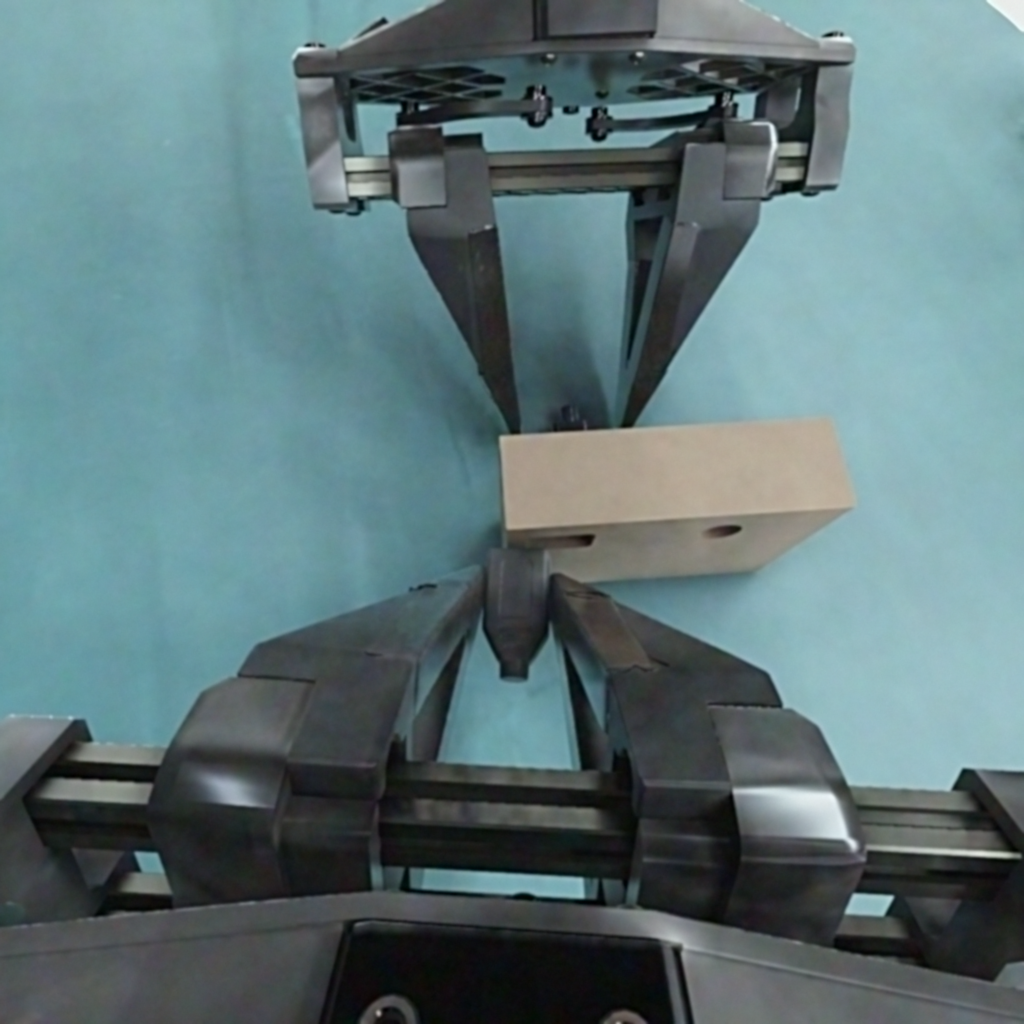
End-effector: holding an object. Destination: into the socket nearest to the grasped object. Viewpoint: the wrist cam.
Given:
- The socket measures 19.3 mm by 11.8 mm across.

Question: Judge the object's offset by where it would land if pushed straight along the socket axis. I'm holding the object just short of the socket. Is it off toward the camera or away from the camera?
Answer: It's off away from the camera.
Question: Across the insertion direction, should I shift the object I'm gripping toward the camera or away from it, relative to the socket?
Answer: I should shift it toward the camera.
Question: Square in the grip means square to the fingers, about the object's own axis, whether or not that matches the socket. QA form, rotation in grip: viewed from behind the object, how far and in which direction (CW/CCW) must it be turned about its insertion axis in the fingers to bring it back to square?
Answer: 6° CW
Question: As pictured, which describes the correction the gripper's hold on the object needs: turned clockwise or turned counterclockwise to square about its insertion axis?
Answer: It needs to be turned clockwise.
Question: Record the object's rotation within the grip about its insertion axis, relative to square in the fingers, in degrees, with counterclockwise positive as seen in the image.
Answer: +6°
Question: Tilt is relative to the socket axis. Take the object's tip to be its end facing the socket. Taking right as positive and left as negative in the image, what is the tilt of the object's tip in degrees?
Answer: 6°
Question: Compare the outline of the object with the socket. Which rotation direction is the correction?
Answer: Clockwise
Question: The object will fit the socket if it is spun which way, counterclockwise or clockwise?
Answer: clockwise
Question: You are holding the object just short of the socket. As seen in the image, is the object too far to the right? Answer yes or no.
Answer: No
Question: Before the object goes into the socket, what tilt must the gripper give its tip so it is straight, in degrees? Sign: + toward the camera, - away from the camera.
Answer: +7°
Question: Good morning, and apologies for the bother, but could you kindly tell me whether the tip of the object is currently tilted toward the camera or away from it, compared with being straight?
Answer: Away
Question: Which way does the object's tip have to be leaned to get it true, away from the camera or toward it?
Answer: Toward
